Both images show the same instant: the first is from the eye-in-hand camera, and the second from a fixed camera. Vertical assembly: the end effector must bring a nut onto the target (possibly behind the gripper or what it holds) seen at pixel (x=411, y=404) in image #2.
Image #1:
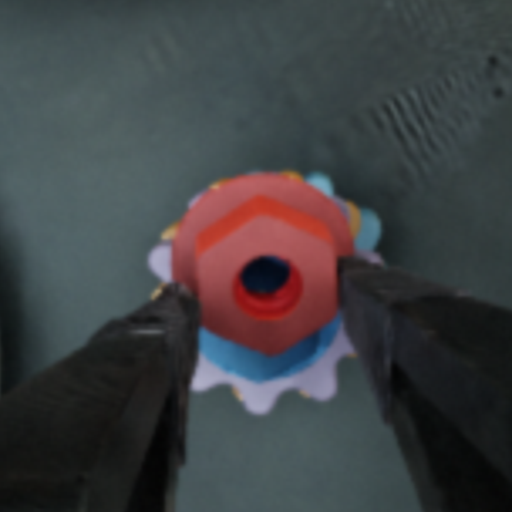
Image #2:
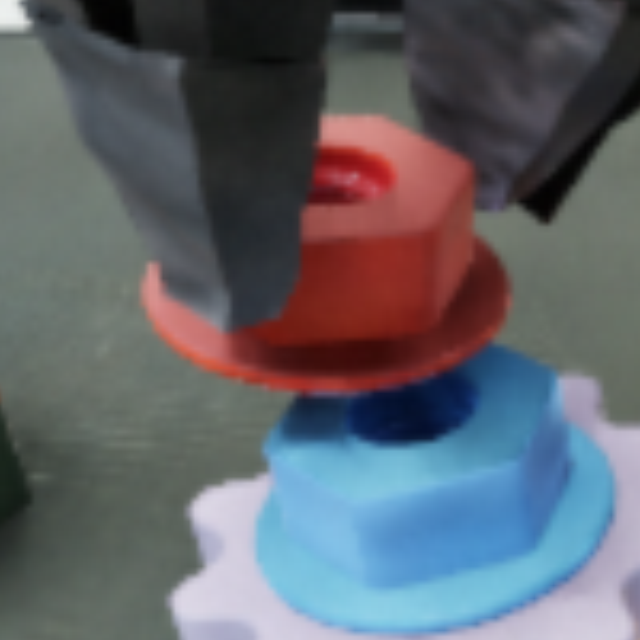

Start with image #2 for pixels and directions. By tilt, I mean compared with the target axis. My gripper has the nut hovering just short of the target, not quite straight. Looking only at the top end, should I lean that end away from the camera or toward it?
Away from the camera.
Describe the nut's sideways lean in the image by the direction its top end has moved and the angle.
Right, 12°
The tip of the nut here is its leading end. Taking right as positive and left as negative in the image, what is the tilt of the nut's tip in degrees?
-12°
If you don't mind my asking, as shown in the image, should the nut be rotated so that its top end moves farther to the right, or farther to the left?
Its top end should move 12° farther to the left.
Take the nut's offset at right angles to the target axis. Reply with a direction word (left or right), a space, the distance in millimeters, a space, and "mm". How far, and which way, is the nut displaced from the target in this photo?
left 5.4 mm
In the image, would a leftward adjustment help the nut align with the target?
No
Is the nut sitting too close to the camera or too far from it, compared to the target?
Too far
